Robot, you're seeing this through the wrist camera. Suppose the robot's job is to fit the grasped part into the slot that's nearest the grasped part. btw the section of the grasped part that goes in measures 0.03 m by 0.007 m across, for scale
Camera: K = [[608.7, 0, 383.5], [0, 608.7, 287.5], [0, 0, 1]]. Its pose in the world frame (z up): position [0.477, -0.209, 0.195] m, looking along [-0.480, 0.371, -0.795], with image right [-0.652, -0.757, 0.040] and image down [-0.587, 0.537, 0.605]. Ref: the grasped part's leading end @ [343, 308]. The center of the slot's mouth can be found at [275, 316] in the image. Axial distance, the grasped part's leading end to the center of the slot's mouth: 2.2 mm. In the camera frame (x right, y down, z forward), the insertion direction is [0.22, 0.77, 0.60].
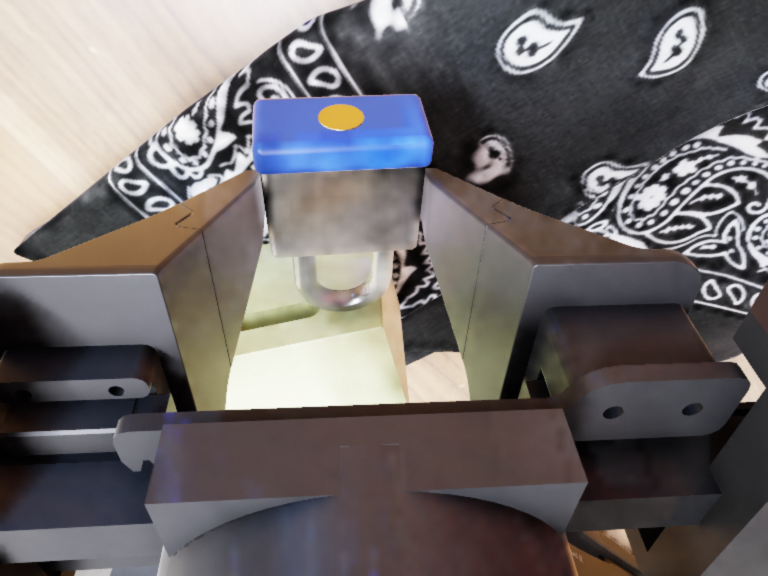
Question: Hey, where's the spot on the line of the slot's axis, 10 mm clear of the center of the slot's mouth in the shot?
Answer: [265, 293]
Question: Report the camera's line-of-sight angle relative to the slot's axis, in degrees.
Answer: 54 deg
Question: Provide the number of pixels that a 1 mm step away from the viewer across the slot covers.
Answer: 1.7
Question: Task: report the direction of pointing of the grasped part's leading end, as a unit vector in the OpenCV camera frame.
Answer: [-0.04, 0.67, 0.74]
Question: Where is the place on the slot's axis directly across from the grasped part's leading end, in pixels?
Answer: [273, 311]
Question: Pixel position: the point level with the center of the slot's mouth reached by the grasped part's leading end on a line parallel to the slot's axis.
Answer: [345, 313]
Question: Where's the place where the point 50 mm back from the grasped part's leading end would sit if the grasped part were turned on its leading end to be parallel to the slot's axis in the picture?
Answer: [296, 171]
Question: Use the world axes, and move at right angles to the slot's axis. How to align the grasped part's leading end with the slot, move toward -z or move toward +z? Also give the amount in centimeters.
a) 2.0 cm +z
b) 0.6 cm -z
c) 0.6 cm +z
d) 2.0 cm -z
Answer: b
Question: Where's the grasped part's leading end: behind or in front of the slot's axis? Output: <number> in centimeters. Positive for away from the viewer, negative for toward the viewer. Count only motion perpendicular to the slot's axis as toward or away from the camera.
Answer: -1.3
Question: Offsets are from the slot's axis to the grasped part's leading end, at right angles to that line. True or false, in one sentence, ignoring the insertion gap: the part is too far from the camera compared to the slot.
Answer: False, it is not too far from the camera.
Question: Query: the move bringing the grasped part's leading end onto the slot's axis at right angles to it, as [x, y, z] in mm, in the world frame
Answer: [11.5, 21.9, -6.1]
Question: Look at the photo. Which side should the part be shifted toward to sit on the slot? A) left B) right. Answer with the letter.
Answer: A
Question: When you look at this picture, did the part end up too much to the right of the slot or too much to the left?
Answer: right
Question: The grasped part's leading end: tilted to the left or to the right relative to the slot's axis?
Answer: left
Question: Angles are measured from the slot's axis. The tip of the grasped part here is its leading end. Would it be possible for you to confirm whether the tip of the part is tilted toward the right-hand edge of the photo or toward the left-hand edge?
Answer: It is tilted toward the left-hand edge.
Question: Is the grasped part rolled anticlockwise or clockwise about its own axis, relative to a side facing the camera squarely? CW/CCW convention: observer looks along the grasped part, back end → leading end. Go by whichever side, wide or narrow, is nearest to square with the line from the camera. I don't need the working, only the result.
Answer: anticlockwise
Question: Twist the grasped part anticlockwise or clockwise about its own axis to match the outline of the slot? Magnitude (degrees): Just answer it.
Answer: clockwise, 4 deg
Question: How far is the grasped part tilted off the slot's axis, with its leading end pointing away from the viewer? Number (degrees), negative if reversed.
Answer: +15
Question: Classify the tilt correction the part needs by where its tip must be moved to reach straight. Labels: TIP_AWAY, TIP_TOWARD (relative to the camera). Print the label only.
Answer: TIP_TOWARD
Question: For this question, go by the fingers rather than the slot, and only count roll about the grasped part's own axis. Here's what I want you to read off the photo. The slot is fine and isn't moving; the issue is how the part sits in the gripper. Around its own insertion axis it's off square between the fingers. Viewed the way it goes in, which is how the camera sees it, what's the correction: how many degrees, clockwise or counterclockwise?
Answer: 3 degrees clockwise
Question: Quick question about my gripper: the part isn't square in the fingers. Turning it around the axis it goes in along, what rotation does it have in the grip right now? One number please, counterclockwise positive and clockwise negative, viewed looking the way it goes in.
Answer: 3°
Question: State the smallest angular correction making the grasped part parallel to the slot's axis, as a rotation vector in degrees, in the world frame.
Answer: [5, 10, 15]
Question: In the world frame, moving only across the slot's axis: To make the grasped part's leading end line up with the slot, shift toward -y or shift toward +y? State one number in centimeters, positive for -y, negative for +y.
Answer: -2.2
